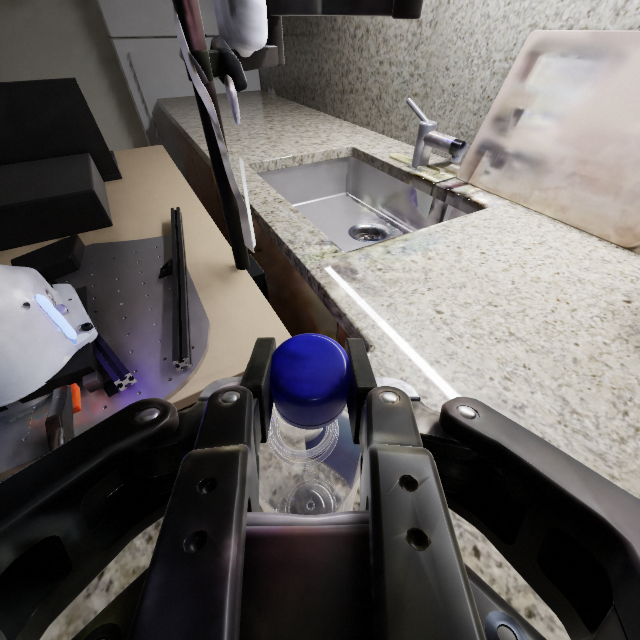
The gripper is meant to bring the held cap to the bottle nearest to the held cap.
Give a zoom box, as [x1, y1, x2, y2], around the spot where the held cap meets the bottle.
[270, 340, 400, 470]
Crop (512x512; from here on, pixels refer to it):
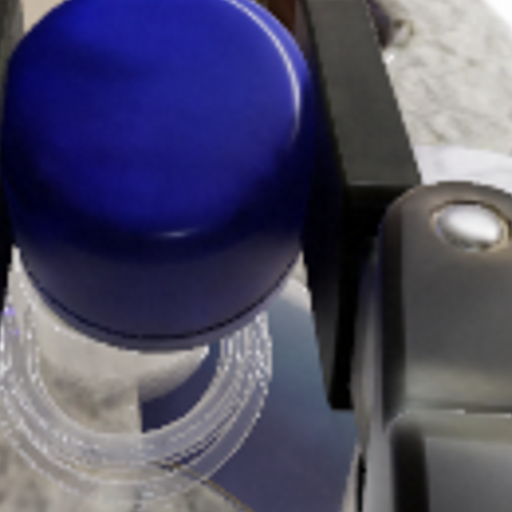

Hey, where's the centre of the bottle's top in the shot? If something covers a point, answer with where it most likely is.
[119, 246]

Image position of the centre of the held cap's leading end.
[160, 208]

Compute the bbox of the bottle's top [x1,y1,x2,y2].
[3, 149, 233, 357]

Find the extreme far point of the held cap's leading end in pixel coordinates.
[149, 83]

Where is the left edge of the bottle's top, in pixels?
[3, 257]

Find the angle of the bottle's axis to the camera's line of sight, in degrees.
30

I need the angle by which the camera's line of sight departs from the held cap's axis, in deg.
26

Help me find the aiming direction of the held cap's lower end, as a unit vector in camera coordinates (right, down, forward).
[0.00, 0.64, 0.77]

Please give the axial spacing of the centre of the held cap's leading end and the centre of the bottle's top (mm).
8.1

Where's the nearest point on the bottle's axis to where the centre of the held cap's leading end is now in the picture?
[115, 206]

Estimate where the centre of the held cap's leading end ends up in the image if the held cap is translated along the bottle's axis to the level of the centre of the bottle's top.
[162, 247]

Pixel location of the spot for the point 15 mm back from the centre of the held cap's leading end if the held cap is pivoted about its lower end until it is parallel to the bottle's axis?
[156, 124]

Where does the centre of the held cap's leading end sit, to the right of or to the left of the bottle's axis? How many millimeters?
4.8 mm right

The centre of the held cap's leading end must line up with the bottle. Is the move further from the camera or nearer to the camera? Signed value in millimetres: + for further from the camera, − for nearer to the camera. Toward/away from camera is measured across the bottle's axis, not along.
0.7

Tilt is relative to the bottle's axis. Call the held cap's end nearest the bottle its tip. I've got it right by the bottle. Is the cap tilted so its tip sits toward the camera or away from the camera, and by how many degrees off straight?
Tip away from the camera, 5°

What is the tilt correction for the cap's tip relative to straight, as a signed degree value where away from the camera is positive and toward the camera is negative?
-5°
